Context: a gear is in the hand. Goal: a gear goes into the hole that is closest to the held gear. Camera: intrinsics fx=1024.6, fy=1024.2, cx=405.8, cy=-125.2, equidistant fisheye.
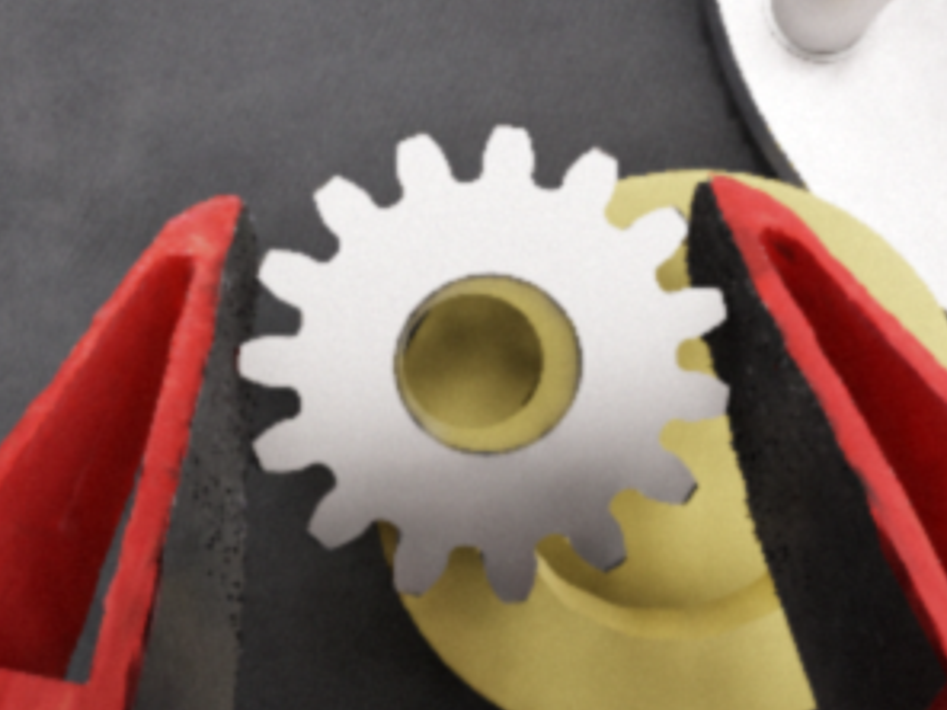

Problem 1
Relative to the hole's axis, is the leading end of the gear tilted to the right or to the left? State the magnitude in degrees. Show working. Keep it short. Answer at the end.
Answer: Leading end at (473, 361)
20 mm back along its center line: (484, 363)
If it were straight, that would be at (465, 362)
The difference has a component of 18.6 px to the right
At about 11.37 px/mm, that's 18.6 / 11.37 = 1.6 mm
Its tail end leans asin(1.6 / 20) = 5° that way, so its leading end points to the left
=> Left, 5°

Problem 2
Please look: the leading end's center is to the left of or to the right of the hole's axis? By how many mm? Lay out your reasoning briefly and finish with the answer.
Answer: Leading end at (473, 361), hole at (690, 469)
Gap along the axis ≈ 10.9 mm
Pushed straight in, it lands at (476, 360)
Its miss has a component of 213.5 px to the left
Scale that way ≈ 8.59 px/mm
Offset = 213.5 / 8.59 = 24.9 mm
=> Left, 24.9 mm

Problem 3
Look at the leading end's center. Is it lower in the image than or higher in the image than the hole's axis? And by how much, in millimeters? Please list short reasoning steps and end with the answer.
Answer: Leading end at (473, 361), hole at (690, 469)
Gap along the axis ≈ 10.9 mm
Pushed straight in, it lands at (476, 360)
Its miss has a component of 120.9 px toward the top of the picture
Scale that way ≈ 8.22 px/mm
Offset = 120.9 / 8.22 = 14.7 mm
=> Higher, 14.7 mm
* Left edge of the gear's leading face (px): (275, 359)
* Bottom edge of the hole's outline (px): (692, 639)
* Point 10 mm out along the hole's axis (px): (706, 479)
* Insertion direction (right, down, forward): [0.10, 0.45, 0.89]
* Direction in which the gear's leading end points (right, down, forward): [0.01, 0.45, 0.89]
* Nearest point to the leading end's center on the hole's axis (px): (708, 480)
